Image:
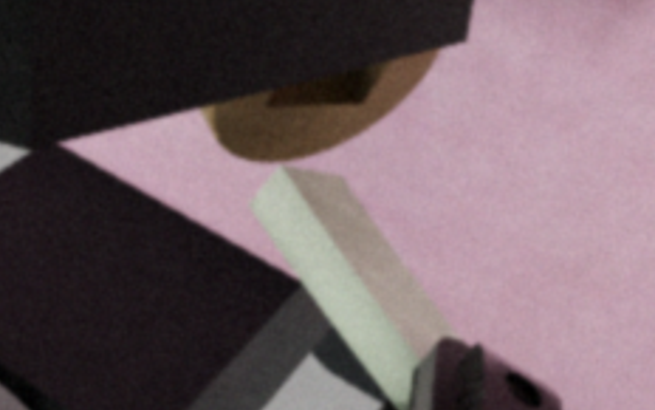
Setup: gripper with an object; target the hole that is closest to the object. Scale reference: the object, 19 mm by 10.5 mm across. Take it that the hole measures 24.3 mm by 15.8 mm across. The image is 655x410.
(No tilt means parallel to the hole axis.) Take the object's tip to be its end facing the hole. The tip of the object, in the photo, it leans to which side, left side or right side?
left

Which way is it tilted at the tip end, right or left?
left

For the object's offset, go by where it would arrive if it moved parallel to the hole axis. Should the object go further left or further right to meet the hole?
right

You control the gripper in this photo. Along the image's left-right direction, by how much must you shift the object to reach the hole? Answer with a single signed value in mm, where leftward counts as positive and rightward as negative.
-16.7 mm

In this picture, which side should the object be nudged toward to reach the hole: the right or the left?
It should be nudged toward the right.

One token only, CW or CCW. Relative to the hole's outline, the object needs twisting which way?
CCW

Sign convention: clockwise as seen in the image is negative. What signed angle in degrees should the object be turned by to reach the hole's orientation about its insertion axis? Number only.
18
